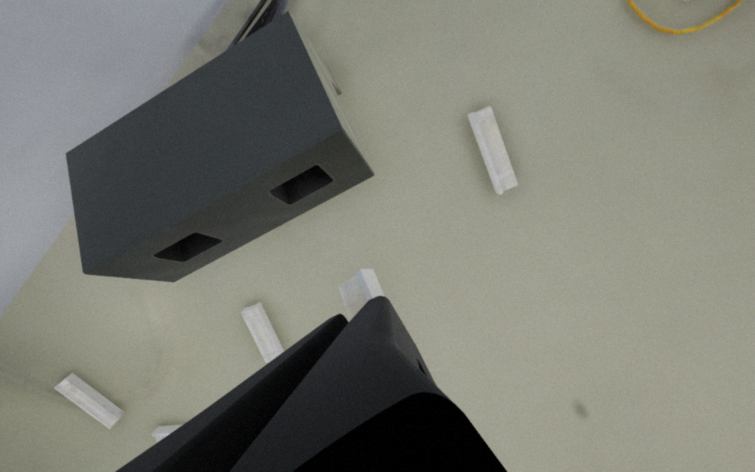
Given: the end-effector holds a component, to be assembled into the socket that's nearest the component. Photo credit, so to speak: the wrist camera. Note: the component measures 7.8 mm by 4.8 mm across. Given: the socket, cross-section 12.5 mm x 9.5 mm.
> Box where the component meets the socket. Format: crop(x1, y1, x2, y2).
crop(230, 110, 430, 310)
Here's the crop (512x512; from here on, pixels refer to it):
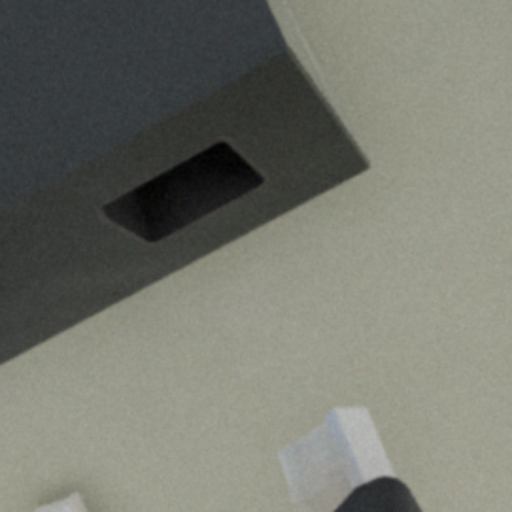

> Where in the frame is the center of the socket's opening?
(185, 195)

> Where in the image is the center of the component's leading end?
(318, 426)

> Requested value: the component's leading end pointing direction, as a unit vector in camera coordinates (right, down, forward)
[-0.38, -0.87, 0.33]

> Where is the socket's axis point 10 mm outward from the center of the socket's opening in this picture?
(223, 293)

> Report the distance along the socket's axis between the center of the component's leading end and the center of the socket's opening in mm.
22.8 mm

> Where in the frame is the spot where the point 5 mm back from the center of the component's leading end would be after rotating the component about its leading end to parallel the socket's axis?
(340, 481)

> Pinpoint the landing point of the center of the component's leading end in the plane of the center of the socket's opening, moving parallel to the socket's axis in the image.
(227, 202)

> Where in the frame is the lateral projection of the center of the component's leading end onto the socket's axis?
(277, 431)

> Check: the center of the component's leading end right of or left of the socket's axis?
Right

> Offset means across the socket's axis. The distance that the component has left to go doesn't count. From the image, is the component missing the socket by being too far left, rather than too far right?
No

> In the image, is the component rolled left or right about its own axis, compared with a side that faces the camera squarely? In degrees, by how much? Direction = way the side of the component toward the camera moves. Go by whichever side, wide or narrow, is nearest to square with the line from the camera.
Left, 35°

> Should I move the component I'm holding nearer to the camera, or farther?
I should move it nearer.

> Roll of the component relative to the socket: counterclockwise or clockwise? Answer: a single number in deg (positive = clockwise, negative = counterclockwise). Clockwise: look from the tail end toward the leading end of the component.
-20
